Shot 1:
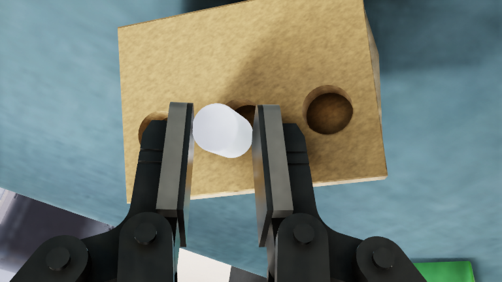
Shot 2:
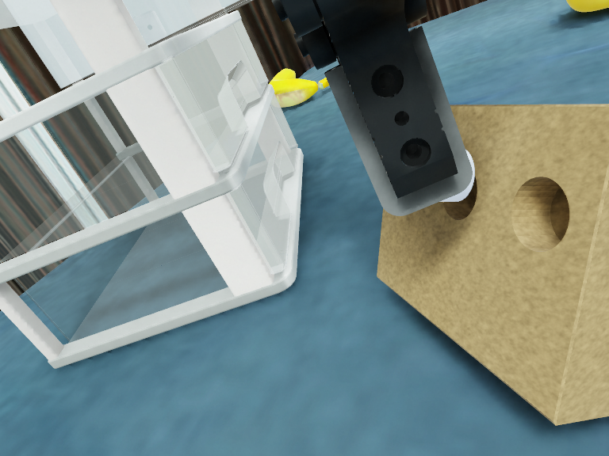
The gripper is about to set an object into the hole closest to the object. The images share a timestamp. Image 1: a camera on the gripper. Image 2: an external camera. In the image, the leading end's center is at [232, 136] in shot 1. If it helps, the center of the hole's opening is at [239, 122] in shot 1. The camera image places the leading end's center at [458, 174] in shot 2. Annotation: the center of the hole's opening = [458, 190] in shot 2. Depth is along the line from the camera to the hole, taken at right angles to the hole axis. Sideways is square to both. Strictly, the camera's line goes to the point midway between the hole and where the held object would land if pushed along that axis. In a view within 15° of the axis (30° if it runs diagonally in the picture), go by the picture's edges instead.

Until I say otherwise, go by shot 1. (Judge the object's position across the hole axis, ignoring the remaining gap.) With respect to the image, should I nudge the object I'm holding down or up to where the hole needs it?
up
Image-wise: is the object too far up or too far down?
Too far down
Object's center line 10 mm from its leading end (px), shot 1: [223, 131]
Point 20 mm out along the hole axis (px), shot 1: [221, 111]
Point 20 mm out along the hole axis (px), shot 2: [393, 190]
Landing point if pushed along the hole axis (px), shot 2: [465, 174]
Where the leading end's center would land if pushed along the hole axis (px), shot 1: [234, 137]
